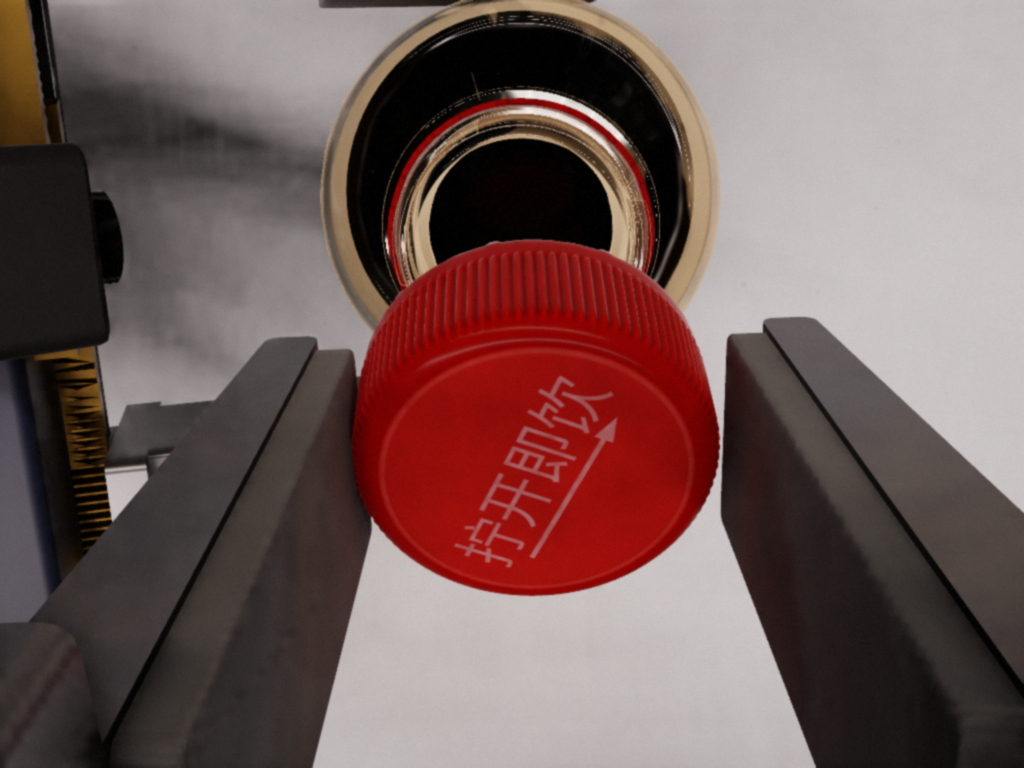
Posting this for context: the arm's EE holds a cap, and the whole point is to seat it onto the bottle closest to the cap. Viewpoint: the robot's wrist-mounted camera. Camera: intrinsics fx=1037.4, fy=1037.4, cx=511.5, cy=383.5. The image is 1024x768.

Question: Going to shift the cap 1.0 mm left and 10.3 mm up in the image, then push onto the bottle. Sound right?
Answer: Not yet. Swing the cap's back end 21° up in the image, pivoting on its leading end. Then make that move, and guide it straight on.

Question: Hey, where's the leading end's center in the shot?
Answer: [531, 386]

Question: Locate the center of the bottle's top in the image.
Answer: [521, 247]

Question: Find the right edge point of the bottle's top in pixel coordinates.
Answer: [645, 248]

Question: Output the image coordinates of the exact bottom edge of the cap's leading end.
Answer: [529, 510]

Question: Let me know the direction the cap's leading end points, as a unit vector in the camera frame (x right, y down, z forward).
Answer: [-0.01, -0.58, 0.81]

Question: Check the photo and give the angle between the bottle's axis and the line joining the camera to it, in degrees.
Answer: 7°

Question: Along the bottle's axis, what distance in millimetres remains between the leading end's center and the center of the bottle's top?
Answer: Can't tell exactly from nearly end-on: probably 13 to 25 mm. A look from the side would settle it.

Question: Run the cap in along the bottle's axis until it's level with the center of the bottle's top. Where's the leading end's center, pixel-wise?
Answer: [530, 346]

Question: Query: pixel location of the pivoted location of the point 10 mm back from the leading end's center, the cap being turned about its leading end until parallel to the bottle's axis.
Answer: [533, 417]
